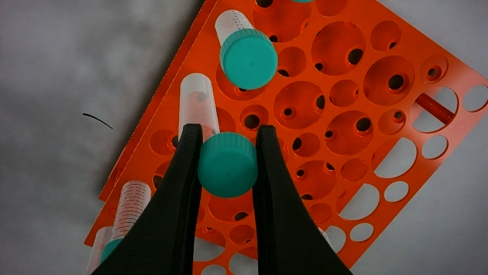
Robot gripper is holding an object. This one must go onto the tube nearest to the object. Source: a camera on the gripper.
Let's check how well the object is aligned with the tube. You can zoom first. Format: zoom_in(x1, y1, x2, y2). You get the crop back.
zoom_in(140, 50, 290, 200)
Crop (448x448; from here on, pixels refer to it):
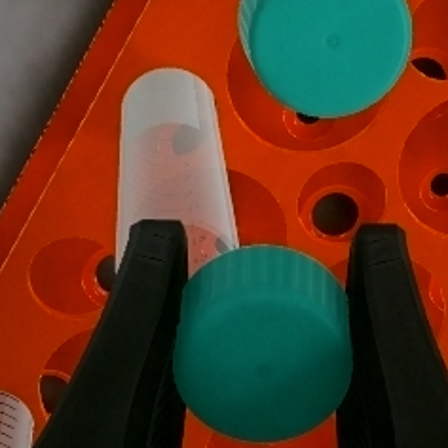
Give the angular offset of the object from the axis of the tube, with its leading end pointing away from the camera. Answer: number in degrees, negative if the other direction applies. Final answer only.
2
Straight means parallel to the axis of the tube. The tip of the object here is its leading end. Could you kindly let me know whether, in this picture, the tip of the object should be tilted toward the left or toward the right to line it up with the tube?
The tip should be tilted toward the left.
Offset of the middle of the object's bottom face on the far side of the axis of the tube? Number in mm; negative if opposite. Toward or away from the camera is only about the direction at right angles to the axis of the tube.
-1.5
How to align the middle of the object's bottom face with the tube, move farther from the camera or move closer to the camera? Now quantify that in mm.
1.5 mm farther
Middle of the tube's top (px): (179, 276)
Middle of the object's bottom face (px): (263, 325)
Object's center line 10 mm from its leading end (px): (262, 368)
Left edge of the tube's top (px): (115, 284)
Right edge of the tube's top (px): (243, 268)
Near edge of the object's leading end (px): (255, 243)
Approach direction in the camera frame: [-0.13, -0.45, 0.88]
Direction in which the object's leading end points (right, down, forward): [-0.03, -0.43, 0.90]
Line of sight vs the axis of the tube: 27°
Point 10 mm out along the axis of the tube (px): (182, 313)
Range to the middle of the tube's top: 16.4 cm
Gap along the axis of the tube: 18.0 mm
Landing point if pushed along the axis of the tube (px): (251, 257)
